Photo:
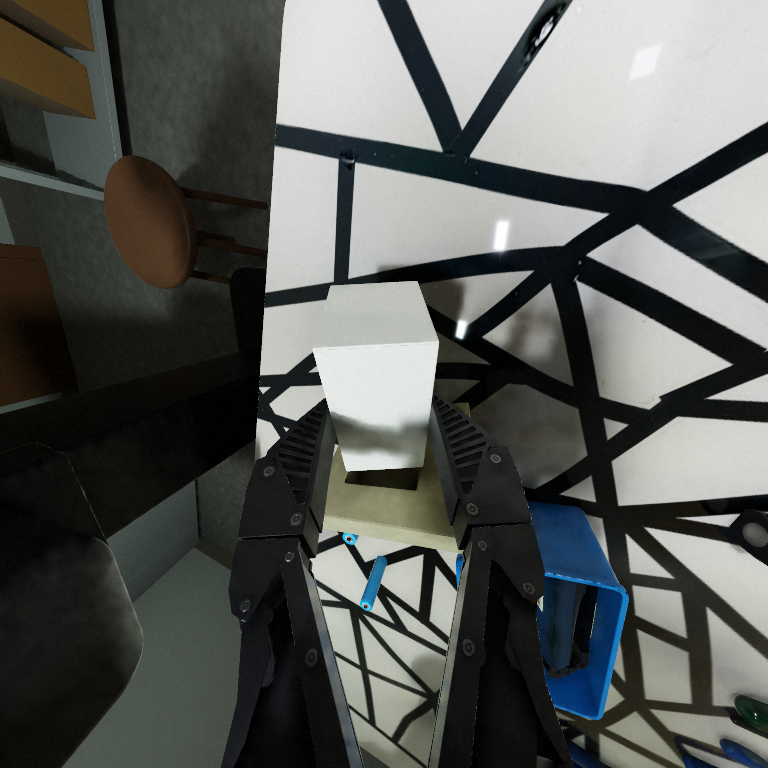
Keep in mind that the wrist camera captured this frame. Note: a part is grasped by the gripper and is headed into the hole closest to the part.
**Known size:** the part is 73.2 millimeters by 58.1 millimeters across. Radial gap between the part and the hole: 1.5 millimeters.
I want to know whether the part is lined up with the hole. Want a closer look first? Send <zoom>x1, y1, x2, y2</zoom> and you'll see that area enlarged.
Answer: <zoom>210, 300, 470, 560</zoom>
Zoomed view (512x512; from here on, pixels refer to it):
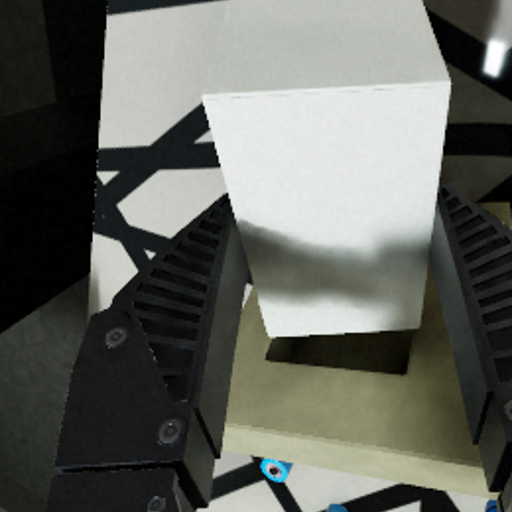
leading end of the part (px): (340, 256)
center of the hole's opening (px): (353, 289)
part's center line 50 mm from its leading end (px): (335, 173)
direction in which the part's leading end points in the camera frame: [0.04, 0.73, 0.68]
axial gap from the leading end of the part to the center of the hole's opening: 19.8 mm
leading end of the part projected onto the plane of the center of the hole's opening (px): (351, 285)
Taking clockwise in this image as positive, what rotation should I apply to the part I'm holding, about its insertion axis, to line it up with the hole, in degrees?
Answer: +16°
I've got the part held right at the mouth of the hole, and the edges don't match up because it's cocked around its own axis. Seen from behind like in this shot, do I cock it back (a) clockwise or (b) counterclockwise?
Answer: a
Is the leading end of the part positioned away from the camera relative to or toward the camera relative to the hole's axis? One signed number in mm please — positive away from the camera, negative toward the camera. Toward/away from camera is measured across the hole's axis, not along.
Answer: 2.5
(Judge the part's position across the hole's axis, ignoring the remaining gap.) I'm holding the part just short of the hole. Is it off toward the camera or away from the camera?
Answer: It's off away from the camera.
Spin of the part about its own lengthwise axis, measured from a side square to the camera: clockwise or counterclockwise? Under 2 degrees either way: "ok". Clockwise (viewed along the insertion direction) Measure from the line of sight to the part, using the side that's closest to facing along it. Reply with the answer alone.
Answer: ok
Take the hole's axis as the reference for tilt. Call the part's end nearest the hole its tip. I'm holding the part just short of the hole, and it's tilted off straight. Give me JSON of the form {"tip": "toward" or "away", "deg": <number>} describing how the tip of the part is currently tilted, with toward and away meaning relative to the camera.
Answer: {"tip": "away", "deg": 9}
